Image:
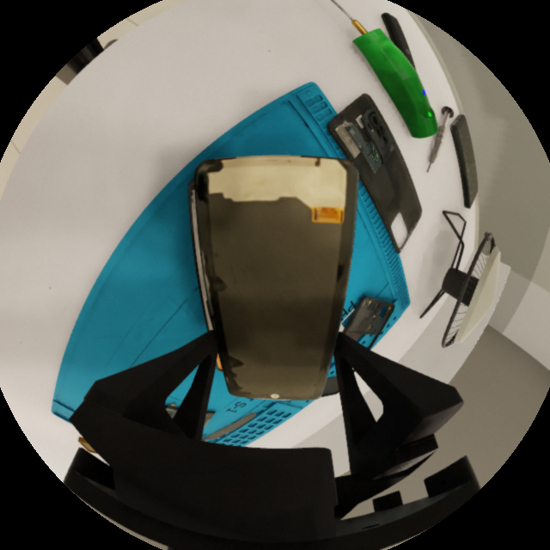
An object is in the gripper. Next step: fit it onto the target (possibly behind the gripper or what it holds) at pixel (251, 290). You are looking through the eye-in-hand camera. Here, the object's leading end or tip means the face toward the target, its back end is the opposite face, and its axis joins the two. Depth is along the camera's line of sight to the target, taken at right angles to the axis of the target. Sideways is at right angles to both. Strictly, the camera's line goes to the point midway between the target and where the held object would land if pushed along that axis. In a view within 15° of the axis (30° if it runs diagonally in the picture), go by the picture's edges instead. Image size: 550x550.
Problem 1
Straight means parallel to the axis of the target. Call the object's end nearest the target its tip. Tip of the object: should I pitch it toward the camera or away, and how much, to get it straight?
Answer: Toward, 11.2°
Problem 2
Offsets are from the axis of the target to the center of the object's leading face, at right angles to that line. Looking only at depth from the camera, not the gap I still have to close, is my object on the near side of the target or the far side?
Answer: It's on the near side.
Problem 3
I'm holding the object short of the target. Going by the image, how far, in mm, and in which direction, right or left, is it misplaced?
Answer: 2.4 mm, right
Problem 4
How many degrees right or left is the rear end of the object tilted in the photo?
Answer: 22.3° left.
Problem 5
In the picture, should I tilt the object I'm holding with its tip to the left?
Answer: Yes
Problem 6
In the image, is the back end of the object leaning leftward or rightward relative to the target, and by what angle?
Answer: Leftward, 22.3°
